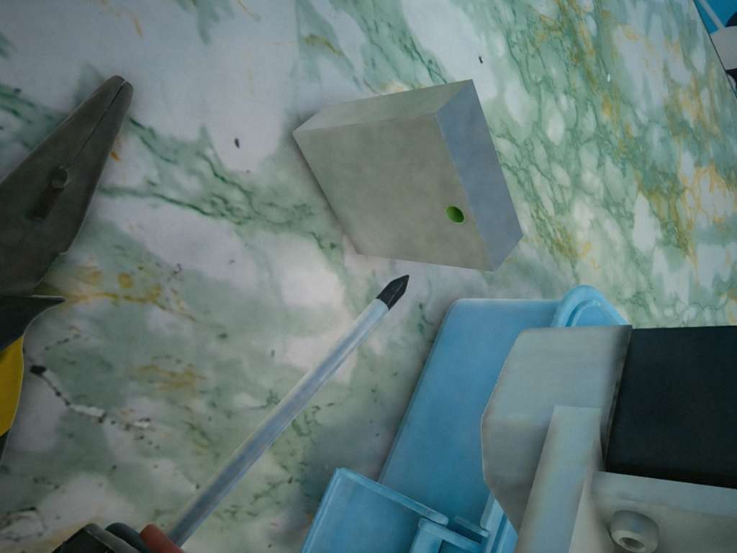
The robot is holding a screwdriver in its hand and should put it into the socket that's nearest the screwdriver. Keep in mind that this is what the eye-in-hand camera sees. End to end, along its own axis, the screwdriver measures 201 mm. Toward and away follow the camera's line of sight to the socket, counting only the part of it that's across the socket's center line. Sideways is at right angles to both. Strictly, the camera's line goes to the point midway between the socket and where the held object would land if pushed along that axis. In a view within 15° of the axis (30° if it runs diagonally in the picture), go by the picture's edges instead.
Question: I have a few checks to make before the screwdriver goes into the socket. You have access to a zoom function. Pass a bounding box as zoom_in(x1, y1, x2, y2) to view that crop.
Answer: zoom_in(350, 160, 540, 350)
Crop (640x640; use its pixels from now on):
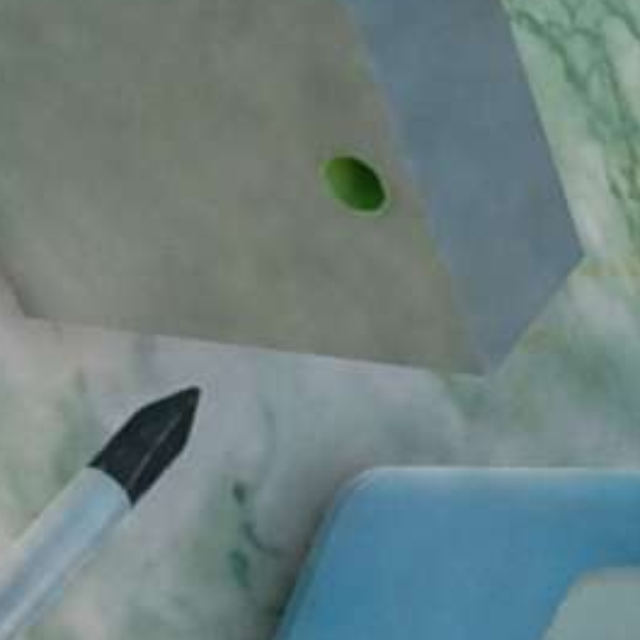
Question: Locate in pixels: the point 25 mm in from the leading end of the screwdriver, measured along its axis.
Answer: (40, 563)
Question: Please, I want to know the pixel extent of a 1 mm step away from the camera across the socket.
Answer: 6.5
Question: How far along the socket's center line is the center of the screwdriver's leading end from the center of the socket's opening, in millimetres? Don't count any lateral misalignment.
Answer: 23 mm
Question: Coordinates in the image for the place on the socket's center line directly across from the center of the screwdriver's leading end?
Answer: (224, 330)
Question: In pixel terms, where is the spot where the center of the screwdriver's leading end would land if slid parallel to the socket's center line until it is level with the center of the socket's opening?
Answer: (321, 247)
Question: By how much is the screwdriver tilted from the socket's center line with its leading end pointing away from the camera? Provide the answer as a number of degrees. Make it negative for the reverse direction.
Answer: +1
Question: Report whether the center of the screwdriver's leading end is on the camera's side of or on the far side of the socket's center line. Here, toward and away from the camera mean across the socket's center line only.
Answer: far side
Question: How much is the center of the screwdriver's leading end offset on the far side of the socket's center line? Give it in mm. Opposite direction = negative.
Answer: +11
